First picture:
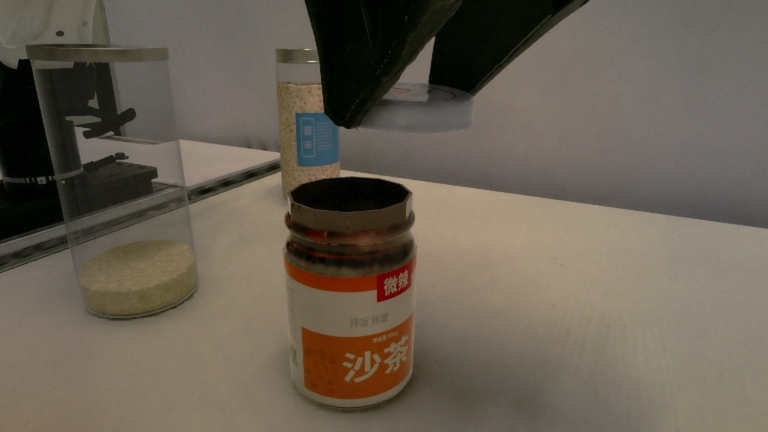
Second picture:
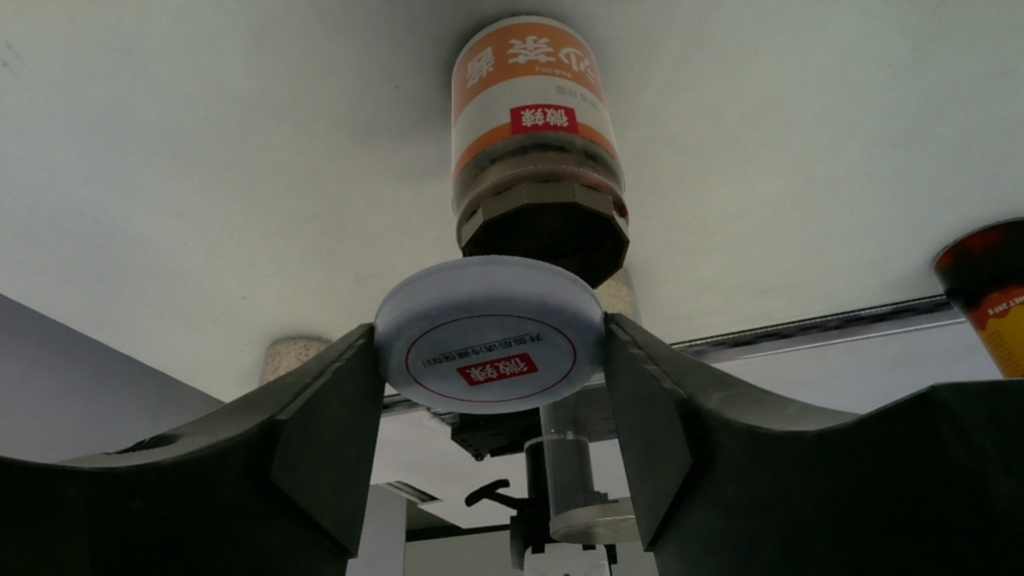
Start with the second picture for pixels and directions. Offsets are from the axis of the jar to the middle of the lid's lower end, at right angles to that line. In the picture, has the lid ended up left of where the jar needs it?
Yes
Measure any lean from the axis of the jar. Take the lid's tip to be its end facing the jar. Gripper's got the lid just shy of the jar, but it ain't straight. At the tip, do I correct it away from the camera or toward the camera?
Toward
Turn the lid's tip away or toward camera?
toward
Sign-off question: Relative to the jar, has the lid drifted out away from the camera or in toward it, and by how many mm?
In toward the camera, 13.6 mm
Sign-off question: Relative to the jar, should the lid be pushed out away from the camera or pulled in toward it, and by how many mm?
Out away from the camera, 13.6 mm
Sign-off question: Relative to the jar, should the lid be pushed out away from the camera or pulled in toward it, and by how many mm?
Out away from the camera, 13.6 mm
